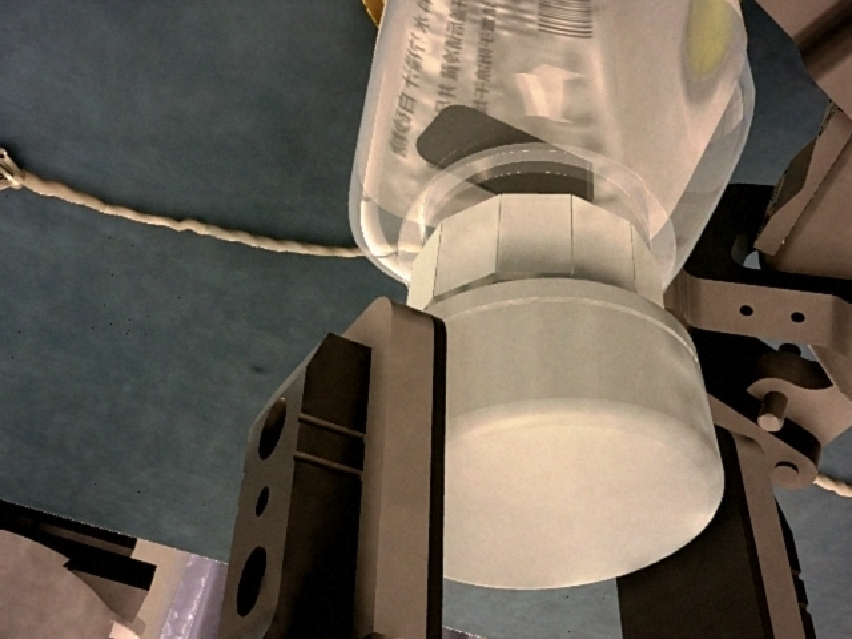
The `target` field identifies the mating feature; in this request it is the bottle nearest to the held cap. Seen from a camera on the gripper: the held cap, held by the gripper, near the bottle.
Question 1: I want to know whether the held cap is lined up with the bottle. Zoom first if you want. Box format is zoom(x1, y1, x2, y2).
zoom(310, 100, 780, 570)
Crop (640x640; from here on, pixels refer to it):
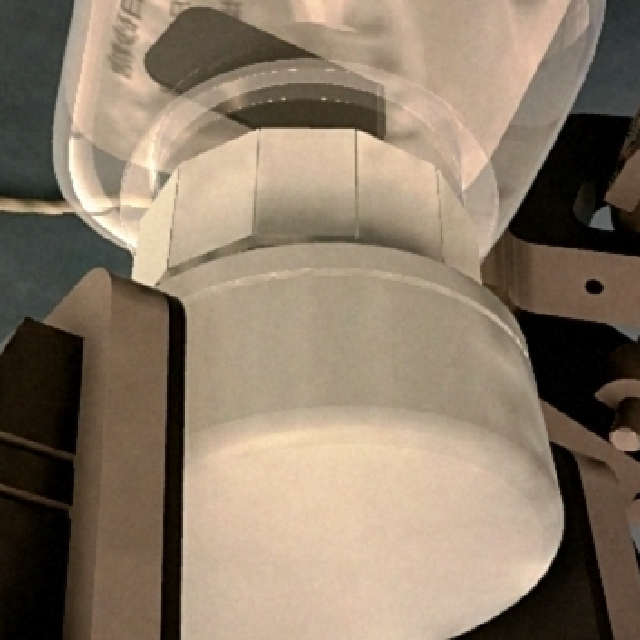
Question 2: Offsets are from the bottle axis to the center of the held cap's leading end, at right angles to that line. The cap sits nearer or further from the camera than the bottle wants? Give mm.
Nearer, 3.3 mm.
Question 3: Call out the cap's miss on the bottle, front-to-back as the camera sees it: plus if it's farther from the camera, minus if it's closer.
-3.3 mm
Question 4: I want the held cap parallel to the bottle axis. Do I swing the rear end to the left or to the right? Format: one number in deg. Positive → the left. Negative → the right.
+6
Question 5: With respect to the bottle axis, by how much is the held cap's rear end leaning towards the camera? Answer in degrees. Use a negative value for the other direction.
-4
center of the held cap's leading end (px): (301, 390)
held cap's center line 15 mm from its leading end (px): (317, 534)
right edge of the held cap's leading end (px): (525, 378)
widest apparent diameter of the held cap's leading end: 450 px
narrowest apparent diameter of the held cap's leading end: 264 px
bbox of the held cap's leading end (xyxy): [80, 240, 526, 507]
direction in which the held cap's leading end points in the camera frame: [-0.02, -0.76, 0.65]
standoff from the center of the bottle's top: 6.3 mm
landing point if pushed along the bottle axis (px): (303, 339)
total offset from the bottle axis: 3.3 mm
